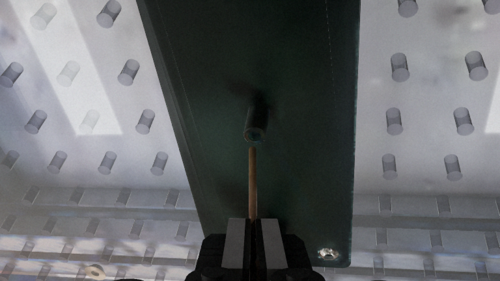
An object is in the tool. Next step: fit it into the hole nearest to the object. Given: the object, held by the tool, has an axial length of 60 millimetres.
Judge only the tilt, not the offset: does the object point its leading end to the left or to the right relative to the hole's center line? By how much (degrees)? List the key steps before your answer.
Leading end at (252, 148)
30 mm back along its center line: (252, 222)
If it were straight, that would be at (240, 218)
The difference has a component of 13.4 px to the right
At about 3.36 px/mm, that's 13.4 / 3.36 = 4.0 mm
Its tail end leans asin(4.0 / 30) = 8° that way, so its leading end points to the left
So: 8 degrees left
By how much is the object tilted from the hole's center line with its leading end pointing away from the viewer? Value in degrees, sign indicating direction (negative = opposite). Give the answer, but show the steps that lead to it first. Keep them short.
Leading end at (252, 148)
30 mm back along its center line: (252, 222)
If it were straight, that would be at (240, 218)
The difference has a component of 2.2 px away from the viewer
At about 2.05 px/mm, that's 2.2 / 2.05 = 1.1 mm
Its tail end leans asin(1.1 / 30) = 2° that way, so its leading end points toward the viewer
So: -2
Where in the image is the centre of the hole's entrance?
(254, 136)
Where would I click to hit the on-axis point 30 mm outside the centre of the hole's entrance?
(242, 203)
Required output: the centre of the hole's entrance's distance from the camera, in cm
17.5 cm
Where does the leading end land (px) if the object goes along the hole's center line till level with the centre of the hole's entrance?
(254, 136)
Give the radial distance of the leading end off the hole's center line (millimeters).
0.1
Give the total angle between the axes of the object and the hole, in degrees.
8
